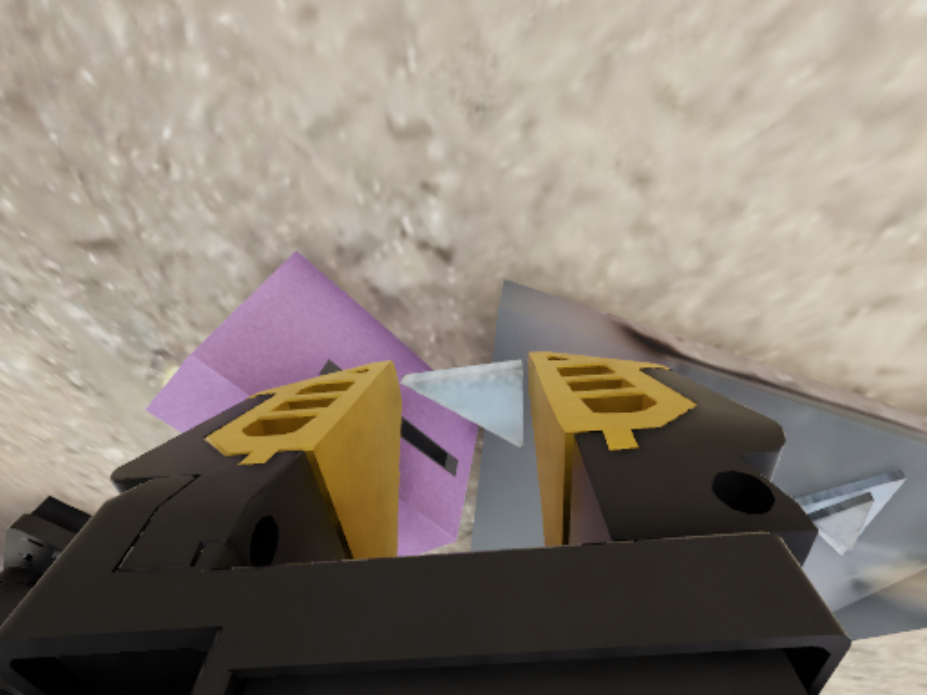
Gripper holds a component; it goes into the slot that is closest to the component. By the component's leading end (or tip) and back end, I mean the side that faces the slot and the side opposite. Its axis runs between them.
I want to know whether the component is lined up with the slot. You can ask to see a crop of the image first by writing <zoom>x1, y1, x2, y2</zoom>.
<zoom>270, 240, 630, 600</zoom>
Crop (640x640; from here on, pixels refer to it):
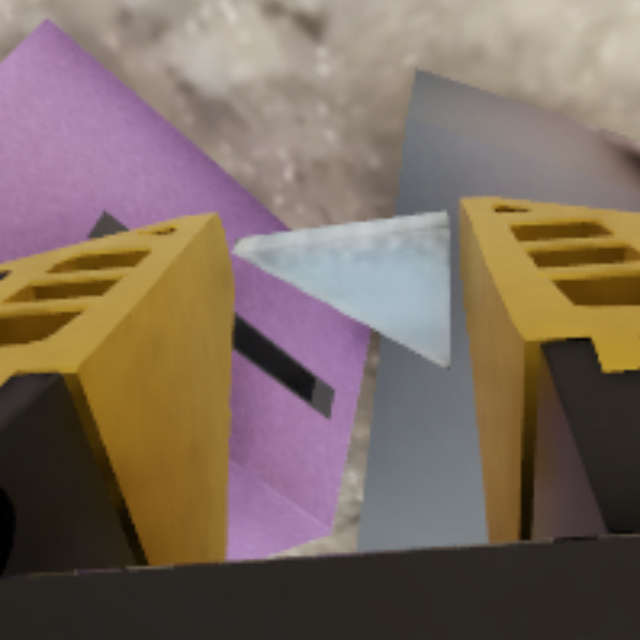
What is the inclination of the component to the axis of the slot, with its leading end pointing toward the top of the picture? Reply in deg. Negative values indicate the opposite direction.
-10
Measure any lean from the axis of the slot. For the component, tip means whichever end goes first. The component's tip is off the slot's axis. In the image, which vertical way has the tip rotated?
Down
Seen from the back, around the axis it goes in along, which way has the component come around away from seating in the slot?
Counterclockwise
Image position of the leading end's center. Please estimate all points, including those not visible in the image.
(347,308)
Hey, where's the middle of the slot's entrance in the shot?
(222,321)
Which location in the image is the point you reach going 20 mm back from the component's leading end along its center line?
(429,233)
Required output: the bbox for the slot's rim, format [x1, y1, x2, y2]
[113, 231, 316, 404]
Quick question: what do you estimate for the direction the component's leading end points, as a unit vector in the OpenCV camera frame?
[-0.61, 0.63, 0.48]
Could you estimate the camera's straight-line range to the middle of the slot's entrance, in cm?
14.7 cm
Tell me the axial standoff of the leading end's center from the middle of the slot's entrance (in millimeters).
24.7 mm
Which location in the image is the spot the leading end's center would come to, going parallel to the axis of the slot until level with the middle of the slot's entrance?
(249,363)
